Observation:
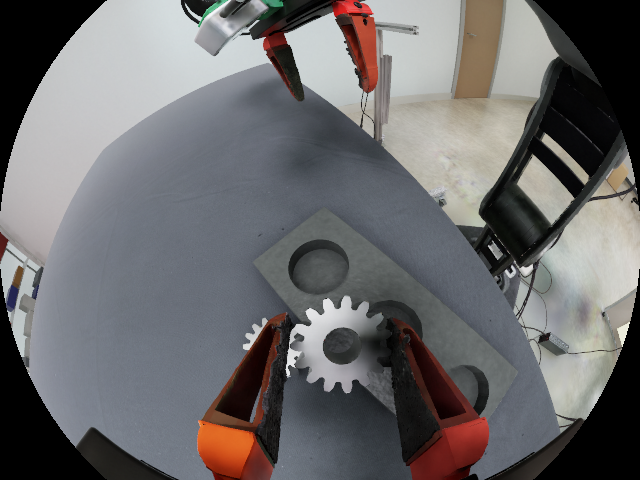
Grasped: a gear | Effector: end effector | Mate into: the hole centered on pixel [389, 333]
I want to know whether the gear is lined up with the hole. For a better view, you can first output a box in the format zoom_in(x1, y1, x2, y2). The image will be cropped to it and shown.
zoom_in(210, 210, 480, 480)
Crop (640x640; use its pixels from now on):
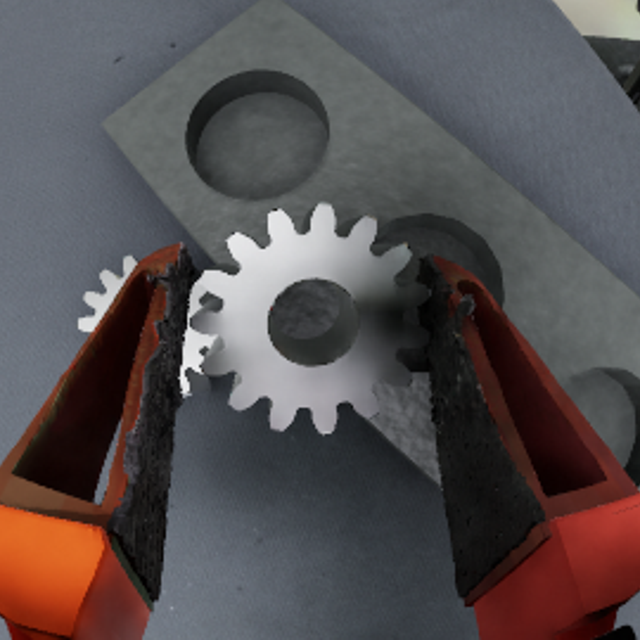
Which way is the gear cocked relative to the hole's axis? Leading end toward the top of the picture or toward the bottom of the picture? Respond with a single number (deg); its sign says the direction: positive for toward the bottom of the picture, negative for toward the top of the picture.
-14
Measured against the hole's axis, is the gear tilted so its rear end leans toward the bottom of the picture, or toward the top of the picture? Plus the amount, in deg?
Down, 14°
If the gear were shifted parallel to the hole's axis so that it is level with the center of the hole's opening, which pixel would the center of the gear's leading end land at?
[309, 317]
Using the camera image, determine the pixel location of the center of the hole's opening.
[425, 291]
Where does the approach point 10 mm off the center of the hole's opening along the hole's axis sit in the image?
[432, 285]
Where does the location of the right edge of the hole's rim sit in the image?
[503, 281]
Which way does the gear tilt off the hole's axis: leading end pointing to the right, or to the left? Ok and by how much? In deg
Left, 6°
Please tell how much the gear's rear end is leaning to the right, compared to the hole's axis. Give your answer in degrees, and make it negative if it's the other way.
+6
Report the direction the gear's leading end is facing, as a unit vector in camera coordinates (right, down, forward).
[0.02, 0.32, 0.95]
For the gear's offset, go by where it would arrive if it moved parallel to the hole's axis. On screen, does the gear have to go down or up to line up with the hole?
Up
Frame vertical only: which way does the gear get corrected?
Toward the top
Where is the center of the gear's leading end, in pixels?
[304, 305]
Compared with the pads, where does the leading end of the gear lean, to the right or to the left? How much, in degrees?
0°
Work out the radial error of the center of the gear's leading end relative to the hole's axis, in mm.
32 mm
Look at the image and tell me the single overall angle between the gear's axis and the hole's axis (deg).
16°
